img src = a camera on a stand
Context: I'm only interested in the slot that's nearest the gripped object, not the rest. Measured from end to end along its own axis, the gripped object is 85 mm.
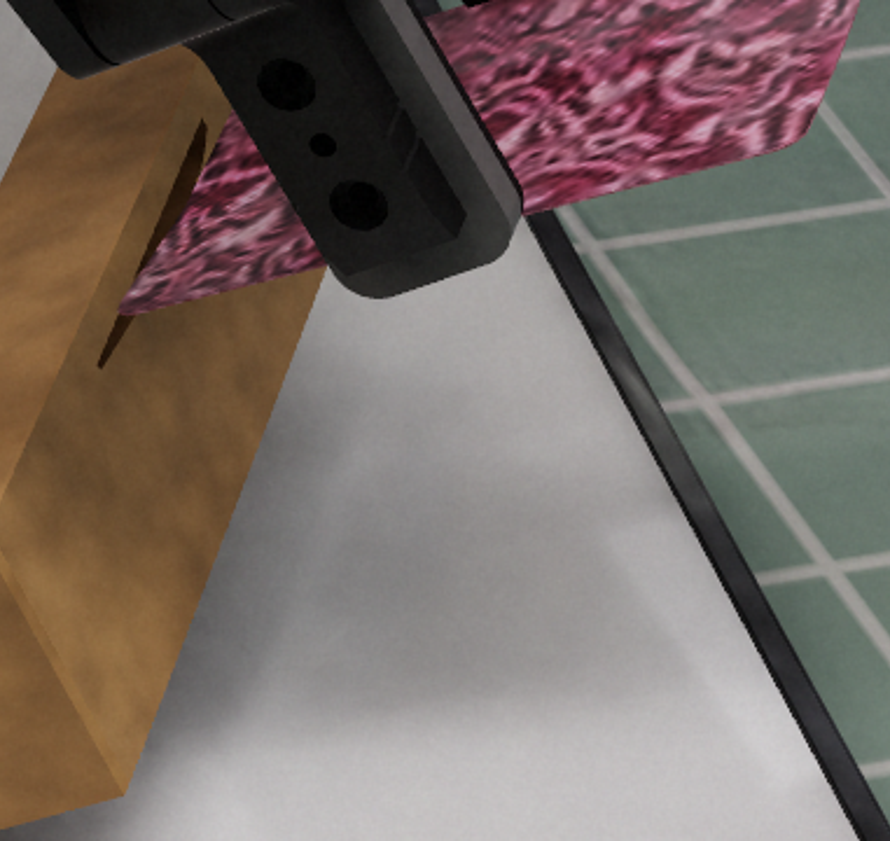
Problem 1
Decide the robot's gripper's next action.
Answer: Tilt the gripped object's tail end 4° away from the camera, pivoting on its leading end. Shift the gripped object 4.7 mm down in the image and 5.7 mm away from the camera. Then guide it straight in.
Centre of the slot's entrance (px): (159, 250)
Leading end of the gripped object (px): (182, 201)
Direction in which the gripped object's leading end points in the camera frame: [-0.86, 0.22, 0.46]
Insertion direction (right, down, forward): [-0.88, 0.27, 0.40]
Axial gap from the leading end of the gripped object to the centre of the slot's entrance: 7.2 mm
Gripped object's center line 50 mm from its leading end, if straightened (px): (568, 77)
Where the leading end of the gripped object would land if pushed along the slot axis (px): (128, 218)
